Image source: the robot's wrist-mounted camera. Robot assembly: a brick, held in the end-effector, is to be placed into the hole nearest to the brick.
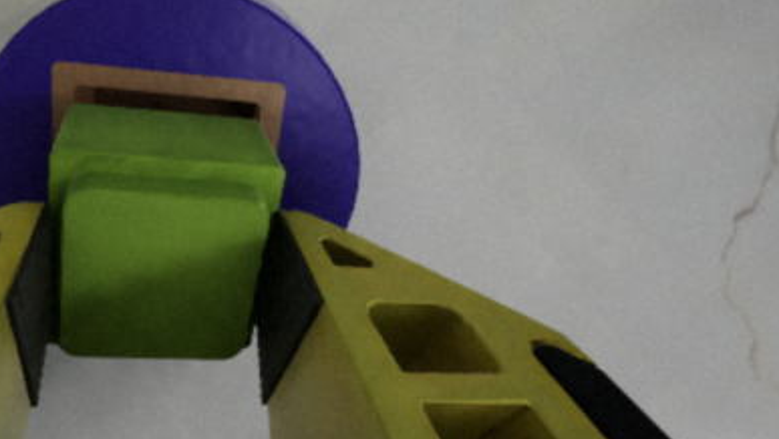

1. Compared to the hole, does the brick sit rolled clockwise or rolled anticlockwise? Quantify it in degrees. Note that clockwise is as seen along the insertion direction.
clockwise, 3 deg
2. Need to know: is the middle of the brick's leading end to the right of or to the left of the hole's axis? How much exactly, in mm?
0 mm
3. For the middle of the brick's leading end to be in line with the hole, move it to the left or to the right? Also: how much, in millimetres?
0 mm
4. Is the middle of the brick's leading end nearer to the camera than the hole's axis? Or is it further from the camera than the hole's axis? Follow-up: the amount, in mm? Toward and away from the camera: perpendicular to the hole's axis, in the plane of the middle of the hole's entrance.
0 mm
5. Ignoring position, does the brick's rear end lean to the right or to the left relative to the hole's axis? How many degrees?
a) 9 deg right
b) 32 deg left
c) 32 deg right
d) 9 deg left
a
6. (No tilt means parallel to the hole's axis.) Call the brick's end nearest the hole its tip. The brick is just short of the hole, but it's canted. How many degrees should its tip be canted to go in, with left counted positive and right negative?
-9°
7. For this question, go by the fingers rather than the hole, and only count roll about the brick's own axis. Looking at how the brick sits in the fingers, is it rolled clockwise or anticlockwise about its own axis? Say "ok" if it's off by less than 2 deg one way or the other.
ok
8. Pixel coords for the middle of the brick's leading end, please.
x=157, y=195
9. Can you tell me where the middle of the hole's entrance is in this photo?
x=161, y=178
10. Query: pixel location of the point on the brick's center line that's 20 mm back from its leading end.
x=160, y=264
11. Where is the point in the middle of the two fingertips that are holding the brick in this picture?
x=160, y=204
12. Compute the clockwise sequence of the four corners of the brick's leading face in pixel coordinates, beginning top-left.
x=68, y=102, x=259, y=118, x=232, y=274, x=61, y=266
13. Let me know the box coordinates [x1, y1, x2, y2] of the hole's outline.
[73, 84, 261, 263]
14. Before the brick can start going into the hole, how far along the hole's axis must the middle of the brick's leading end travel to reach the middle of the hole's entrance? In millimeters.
6 mm
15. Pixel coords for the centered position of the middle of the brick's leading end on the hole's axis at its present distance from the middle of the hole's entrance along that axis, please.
x=156, y=194
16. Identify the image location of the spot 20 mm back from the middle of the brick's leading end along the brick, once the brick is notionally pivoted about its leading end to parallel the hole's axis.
x=136, y=262
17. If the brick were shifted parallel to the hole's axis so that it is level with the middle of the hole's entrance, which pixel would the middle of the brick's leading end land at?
x=161, y=179
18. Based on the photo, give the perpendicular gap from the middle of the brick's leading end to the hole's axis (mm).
0 mm
